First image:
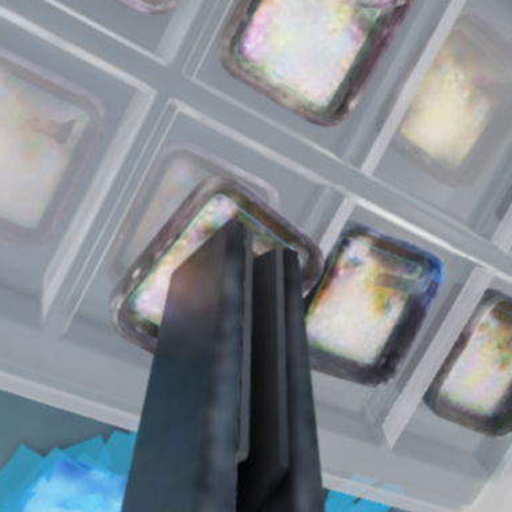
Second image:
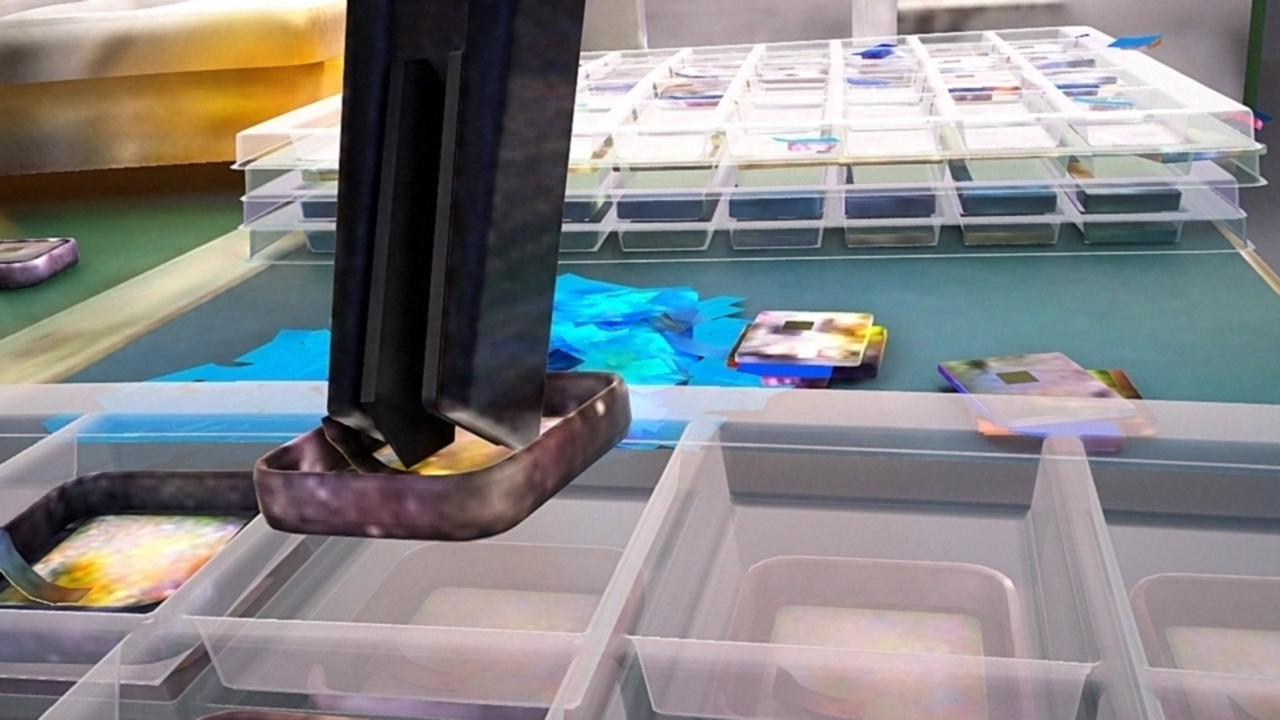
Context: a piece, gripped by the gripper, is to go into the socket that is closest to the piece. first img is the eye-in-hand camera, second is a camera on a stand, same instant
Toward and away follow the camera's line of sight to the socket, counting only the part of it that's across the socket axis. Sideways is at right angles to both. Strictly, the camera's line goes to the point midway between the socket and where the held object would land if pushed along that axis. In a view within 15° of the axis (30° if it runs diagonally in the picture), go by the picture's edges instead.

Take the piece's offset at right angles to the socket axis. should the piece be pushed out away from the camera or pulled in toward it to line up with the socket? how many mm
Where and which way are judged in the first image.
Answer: pulled in toward the camera, 3.0 mm
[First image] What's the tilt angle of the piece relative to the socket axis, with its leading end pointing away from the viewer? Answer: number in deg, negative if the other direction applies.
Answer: -5.9
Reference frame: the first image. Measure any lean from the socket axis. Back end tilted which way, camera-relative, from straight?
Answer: Away from the camera.
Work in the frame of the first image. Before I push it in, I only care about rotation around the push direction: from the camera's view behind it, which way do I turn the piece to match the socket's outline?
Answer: Counterclockwise
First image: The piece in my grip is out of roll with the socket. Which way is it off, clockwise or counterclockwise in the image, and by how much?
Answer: Clockwise, by 11.3°.
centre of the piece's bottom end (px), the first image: x=213, y=274
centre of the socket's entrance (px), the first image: x=208, y=260
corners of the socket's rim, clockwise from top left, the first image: x=181, y=98, x=346, y=189, x=230, y=398, x=60, y=337
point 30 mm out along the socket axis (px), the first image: x=234, y=306
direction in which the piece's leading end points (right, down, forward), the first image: [-0.30, -0.33, 0.90]
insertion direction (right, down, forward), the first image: [-0.25, -0.25, 0.94]
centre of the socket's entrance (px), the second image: x=470, y=505
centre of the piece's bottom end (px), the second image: x=458, y=478
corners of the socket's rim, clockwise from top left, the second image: x=184, y=612, x=394, y=415, x=687, y=423, x=583, y=638
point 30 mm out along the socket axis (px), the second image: x=449, y=299
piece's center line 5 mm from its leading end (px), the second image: x=452, y=445
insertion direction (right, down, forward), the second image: [0.05, 0.95, 0.32]
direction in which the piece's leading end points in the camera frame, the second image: [0.13, 0.96, 0.25]
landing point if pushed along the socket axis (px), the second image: x=460, y=498
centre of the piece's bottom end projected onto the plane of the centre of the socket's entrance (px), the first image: x=211, y=271
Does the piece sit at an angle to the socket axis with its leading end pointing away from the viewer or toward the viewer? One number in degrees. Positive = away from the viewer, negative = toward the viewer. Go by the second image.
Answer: -4.7
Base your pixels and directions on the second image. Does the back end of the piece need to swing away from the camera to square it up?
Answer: No
